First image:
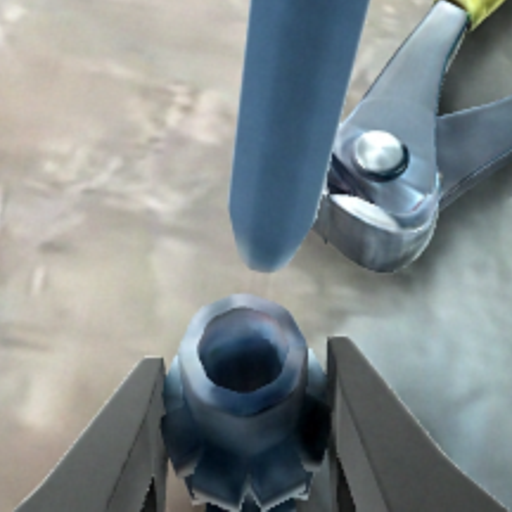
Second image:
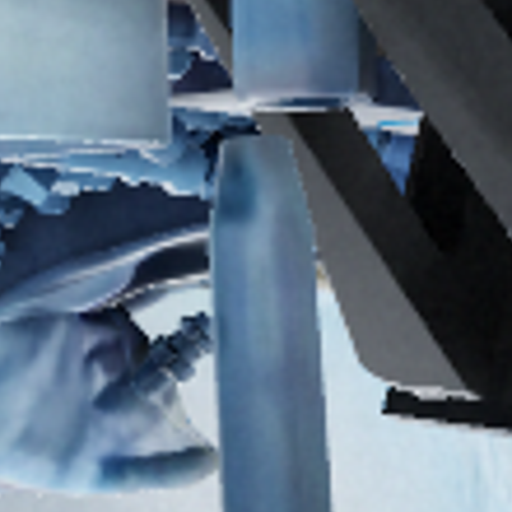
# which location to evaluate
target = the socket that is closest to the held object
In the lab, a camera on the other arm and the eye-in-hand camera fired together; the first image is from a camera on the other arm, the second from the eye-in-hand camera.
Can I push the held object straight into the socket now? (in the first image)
No. Swing the held object's rear end 6 deg left and 3 deg towards the camera, pivoting on its leading end. Move the held object 2.7 mm left and 10.3 mm towards the camera. Then slide it straight in.
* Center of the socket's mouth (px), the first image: (243, 348)
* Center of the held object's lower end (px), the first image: (264, 249)
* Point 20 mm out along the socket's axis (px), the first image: (239, 256)
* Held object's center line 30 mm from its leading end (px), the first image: (297, 64)
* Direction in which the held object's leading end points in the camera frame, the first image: [-0.09, 0.72, 0.68]
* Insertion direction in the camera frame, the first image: [0.01, 0.69, 0.73]
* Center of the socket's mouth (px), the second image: (305, 102)
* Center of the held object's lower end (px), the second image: (255, 141)
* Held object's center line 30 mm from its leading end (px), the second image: (273, 451)
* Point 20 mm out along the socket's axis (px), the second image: (311, 289)
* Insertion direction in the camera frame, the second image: [-0.03, -1.00, 0.04]
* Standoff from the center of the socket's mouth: 4.7 mm
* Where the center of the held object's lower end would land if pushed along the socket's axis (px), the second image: (253, 94)
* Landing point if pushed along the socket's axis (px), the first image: (264, 269)
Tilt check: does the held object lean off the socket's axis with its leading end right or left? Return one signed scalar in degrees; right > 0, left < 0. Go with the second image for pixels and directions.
-2
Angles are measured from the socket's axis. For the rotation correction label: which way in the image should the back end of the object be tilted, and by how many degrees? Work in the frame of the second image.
Left, 2°
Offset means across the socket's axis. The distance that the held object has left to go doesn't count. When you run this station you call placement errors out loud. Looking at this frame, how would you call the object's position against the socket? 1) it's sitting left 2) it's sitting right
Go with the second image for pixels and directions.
1
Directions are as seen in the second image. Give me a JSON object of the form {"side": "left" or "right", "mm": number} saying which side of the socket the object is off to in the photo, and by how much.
{"side": "left", "mm": 5.3}
